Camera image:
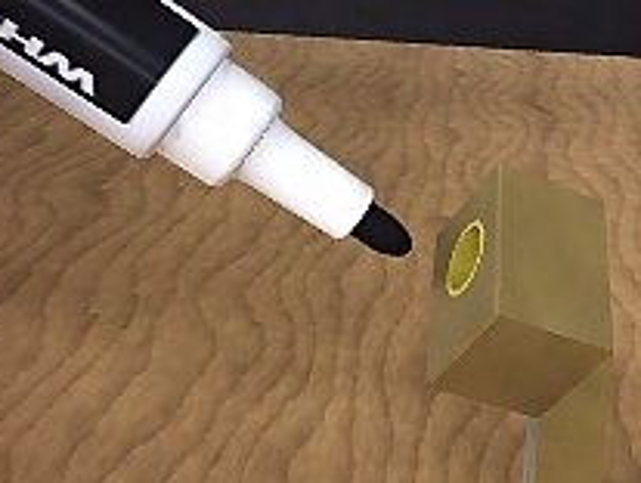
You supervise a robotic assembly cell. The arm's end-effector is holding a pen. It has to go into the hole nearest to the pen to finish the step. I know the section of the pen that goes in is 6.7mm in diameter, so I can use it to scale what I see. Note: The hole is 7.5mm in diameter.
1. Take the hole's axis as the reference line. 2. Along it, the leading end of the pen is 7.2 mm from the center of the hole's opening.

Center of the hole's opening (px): (465, 257)
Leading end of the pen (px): (409, 250)
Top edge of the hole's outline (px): (476, 226)
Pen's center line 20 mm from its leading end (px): (253, 145)
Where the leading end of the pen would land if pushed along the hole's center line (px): (469, 270)
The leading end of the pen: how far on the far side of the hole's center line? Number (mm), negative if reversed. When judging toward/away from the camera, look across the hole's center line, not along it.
-2.5
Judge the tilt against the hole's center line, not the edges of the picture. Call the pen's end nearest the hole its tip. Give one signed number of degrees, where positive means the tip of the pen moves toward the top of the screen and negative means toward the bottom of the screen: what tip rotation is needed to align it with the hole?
15
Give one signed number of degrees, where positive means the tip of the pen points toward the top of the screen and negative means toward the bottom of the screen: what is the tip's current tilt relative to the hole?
-15
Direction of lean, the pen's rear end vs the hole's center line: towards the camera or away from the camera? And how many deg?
5° away
